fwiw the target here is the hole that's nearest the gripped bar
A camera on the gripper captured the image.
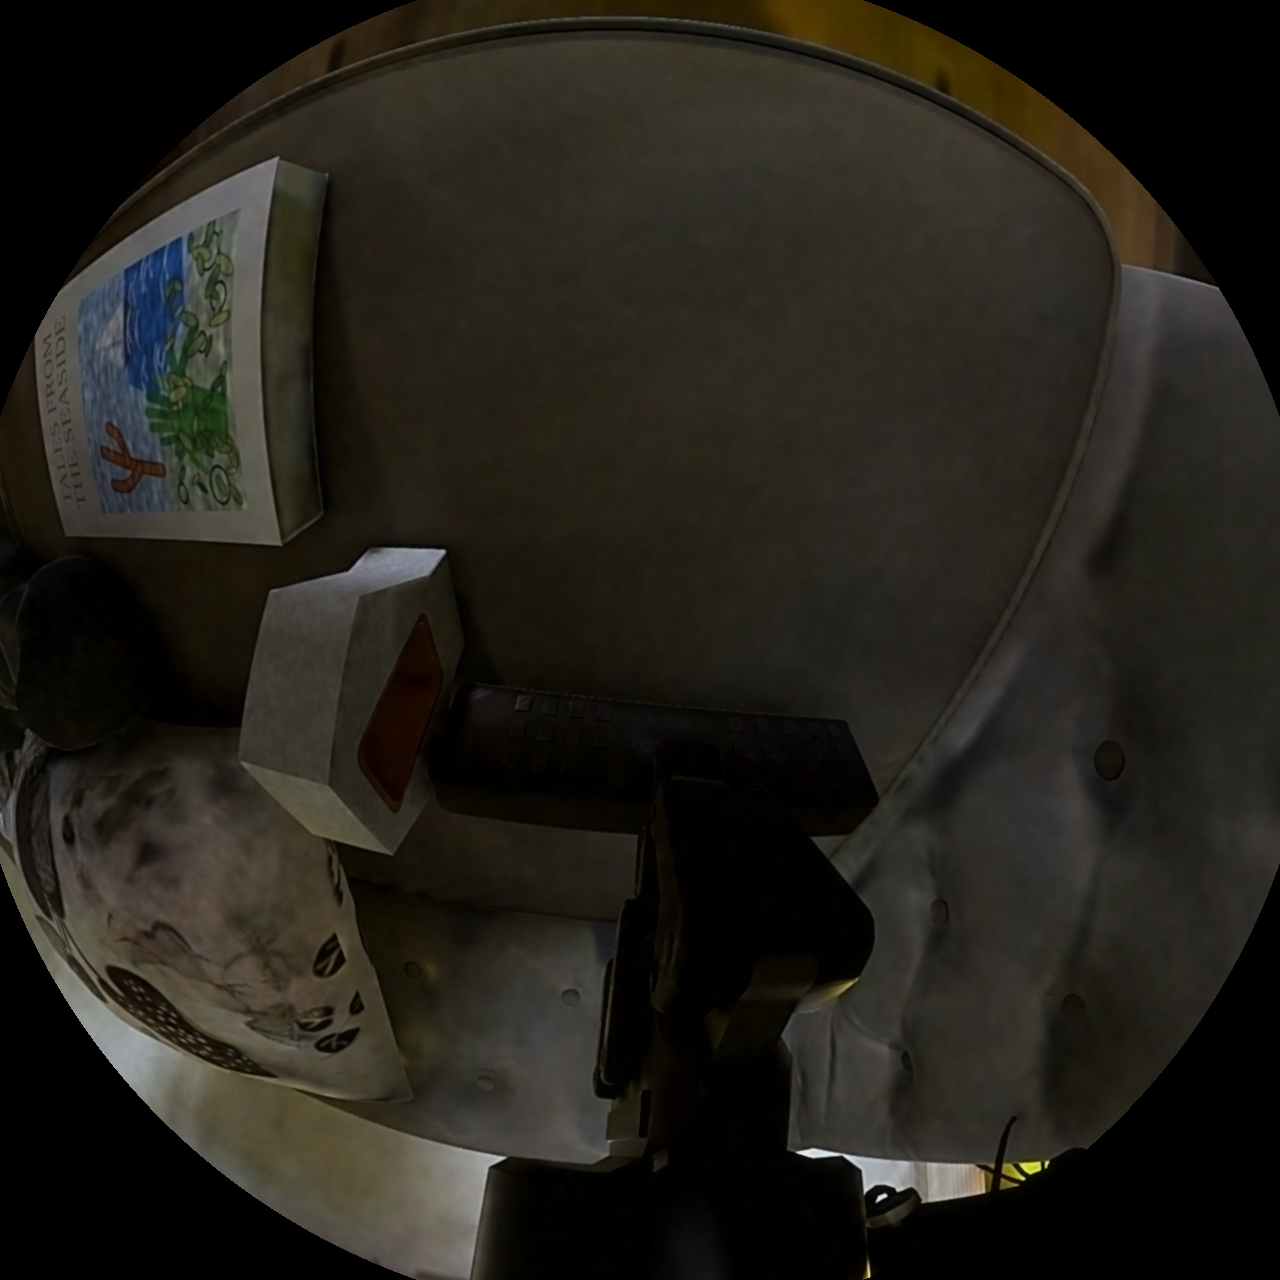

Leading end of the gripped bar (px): (446, 743)
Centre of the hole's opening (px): (407, 711)
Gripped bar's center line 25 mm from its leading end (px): (512, 753)
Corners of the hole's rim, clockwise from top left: (422, 616), (442, 681), (398, 808), (359, 753)
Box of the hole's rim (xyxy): [359, 616, 442, 808]
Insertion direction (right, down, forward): [-1.00, -0.08, -0.05]
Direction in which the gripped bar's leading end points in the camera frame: [-0.99, -0.12, -0.11]
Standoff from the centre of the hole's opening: 2.1 mm
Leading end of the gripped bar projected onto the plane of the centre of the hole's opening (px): (441, 742)
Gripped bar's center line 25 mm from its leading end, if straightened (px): (511, 751)

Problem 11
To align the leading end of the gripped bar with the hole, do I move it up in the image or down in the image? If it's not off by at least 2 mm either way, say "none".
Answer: Up

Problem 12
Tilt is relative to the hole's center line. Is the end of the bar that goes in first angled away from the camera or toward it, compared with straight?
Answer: toward

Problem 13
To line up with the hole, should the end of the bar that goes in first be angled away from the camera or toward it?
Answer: away

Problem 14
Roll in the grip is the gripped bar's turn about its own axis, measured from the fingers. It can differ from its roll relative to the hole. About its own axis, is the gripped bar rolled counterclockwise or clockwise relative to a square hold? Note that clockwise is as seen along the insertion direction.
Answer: Counterclockwise

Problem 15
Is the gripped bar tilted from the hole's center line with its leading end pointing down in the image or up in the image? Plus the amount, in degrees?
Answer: Up, 1.1°

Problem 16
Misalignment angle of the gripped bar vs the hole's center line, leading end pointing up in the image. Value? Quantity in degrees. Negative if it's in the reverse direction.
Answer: 1.1

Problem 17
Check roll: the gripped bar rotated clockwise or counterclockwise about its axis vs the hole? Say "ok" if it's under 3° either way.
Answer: Clockwise

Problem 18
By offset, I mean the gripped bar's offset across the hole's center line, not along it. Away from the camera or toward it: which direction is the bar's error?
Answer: Away from the camera.

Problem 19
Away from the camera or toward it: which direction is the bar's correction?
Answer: Toward the camera.
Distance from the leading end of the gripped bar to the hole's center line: 34.7 mm
